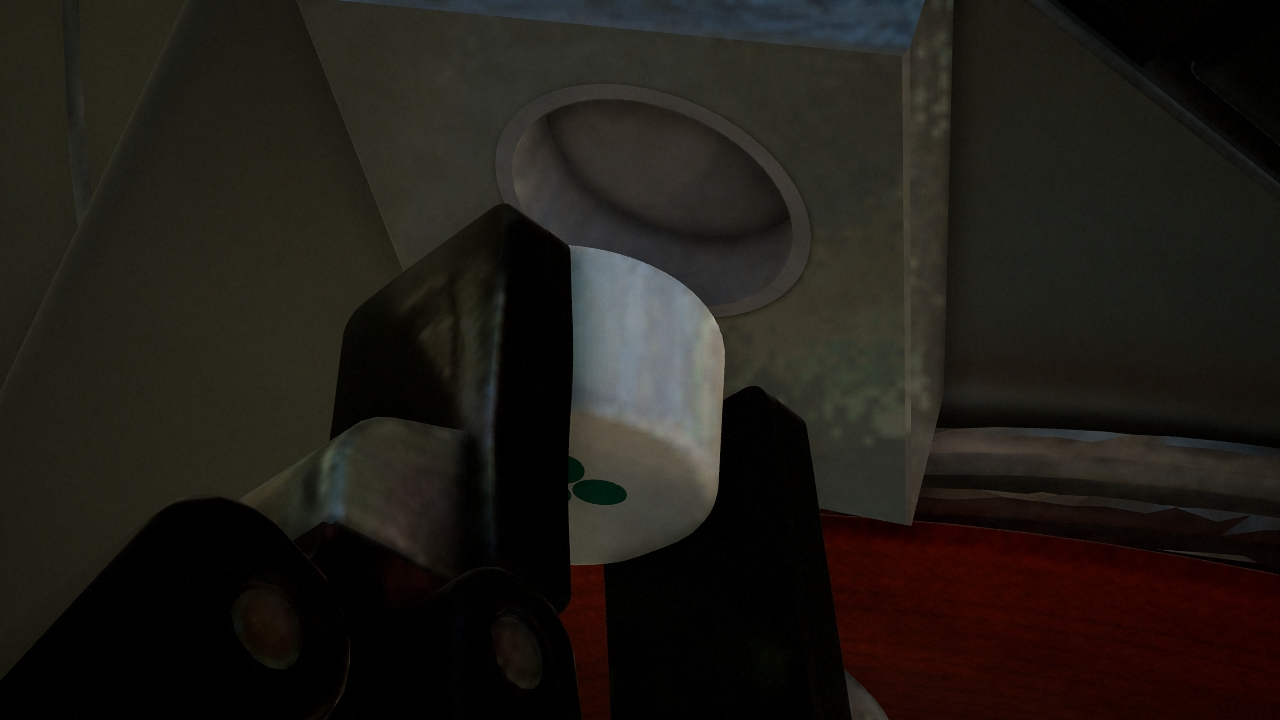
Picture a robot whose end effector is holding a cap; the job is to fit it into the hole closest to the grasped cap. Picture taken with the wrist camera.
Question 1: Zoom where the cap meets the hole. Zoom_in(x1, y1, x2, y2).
zoom_in(350, 0, 1060, 710)
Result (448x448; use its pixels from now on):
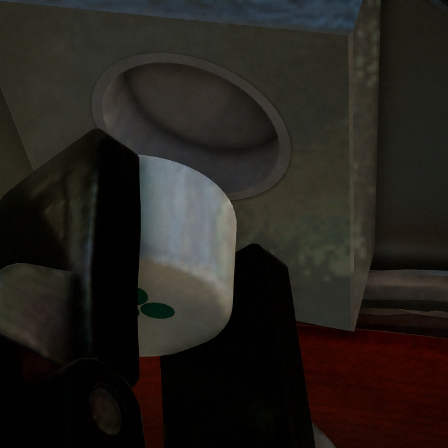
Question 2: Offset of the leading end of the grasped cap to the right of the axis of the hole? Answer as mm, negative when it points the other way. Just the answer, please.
-2.3
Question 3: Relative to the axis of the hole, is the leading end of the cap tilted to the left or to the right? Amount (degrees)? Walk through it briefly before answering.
Leading end at (138, 213)
10 mm back along its center line: (132, 268)
If it were straight, that would be at (116, 265)
The difference has a component of 16.1 px to the right
At about 6.8 px/mm, that's 16.1 / 6.8 = 2.4 mm
Its tail end leans asin(2.4 / 10) = 14° that way, so its leading end points to the left
So: Left, 14°
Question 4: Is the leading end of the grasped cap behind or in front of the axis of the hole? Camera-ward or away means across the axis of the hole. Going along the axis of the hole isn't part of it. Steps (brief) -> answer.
Leading end at (138, 213), hole at (189, 132)
Gap along the axis ≈ 20.4 mm
Pushed straight in, it lands at (179, 118)
Its miss has a component of 8.6 px toward the viewer
Scale that way ≈ 3.85 px/mm
Offset = 8.6 / 3.85 = 2.2 mm
So: In front
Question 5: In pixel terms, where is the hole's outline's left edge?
(103, 95)
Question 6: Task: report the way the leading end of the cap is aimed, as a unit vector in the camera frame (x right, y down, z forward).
[0.06, -0.81, 0.58]
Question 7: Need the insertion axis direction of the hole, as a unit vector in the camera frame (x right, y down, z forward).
[0.31, -0.77, 0.56]
